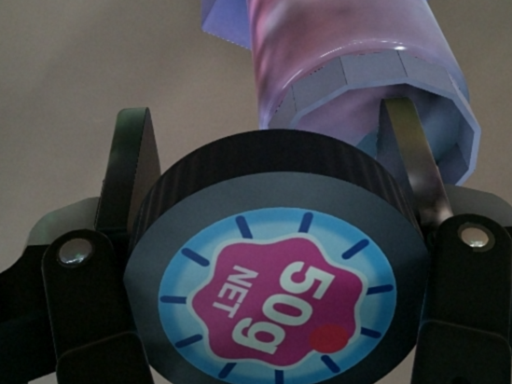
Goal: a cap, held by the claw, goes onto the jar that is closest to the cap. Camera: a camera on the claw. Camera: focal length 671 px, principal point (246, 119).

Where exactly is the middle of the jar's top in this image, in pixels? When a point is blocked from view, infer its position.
(374, 162)
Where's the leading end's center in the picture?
(273, 252)
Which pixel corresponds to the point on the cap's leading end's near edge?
(242, 131)
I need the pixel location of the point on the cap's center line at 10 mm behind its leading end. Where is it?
(277, 290)
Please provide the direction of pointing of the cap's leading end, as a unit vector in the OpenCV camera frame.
[-0.02, -0.46, 0.89]
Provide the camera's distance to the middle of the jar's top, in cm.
14.8 cm
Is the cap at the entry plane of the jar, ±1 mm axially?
no
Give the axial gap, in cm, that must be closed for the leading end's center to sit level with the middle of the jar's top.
2.61 cm
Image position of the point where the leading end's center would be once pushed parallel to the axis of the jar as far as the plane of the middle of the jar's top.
(263, 154)
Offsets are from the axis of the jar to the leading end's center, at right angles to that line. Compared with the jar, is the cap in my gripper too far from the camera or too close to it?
It's too close to the camera.
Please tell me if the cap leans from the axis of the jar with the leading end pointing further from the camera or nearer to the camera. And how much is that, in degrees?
13° further
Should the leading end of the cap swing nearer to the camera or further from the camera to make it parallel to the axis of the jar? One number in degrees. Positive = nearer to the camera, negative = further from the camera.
13
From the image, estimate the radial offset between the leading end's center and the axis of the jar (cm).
2.44
